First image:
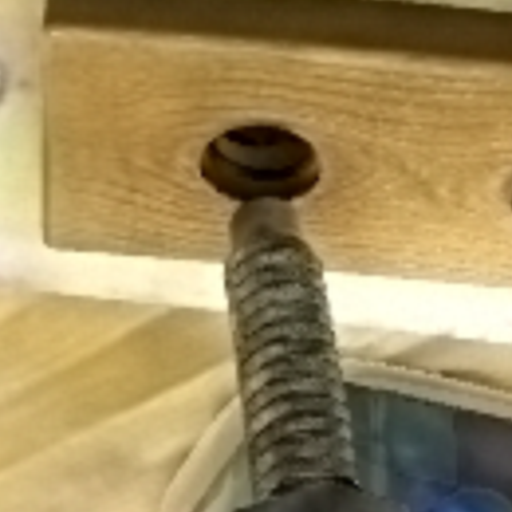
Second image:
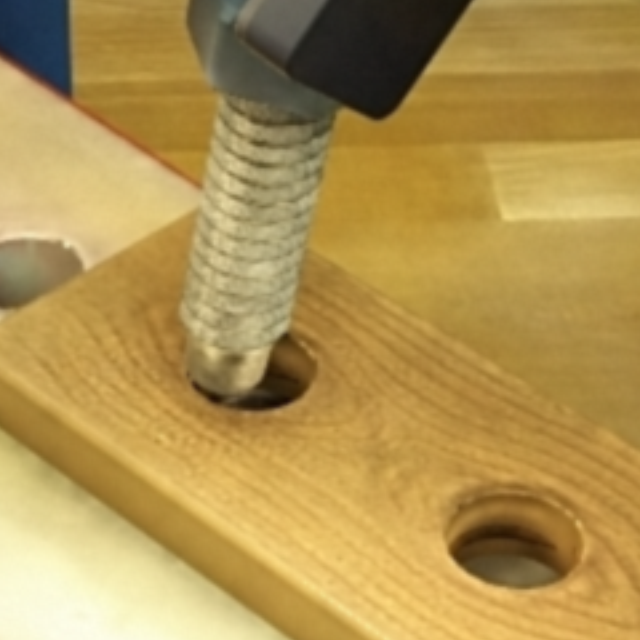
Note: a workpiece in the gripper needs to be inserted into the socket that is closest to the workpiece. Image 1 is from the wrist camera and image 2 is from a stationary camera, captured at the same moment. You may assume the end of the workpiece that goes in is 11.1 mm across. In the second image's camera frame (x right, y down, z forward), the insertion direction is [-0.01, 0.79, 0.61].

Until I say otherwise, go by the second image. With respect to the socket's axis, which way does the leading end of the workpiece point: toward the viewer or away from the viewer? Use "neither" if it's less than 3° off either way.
Away
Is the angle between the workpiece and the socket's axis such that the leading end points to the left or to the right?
Left
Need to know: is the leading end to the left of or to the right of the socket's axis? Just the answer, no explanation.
Left
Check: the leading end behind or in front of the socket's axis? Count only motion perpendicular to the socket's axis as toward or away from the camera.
In front
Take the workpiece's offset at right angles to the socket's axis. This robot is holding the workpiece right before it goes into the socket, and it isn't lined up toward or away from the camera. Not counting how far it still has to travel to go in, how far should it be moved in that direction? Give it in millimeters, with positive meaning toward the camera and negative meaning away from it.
-4.4 mm
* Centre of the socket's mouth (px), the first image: (260, 166)
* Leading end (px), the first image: (263, 218)
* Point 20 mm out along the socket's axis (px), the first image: (256, 309)
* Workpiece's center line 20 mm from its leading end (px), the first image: (286, 358)
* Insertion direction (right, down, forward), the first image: [0.13, -0.85, 0.52]
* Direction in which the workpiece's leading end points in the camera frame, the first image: [0.00, -0.82, 0.57]
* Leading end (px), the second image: (223, 369)
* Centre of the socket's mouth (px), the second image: (251, 367)
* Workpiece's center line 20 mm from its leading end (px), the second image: (252, 226)
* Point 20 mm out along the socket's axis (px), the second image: (255, 216)
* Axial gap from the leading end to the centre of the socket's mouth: 3.3 mm
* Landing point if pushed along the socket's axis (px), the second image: (223, 393)
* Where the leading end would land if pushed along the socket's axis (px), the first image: (264, 195)
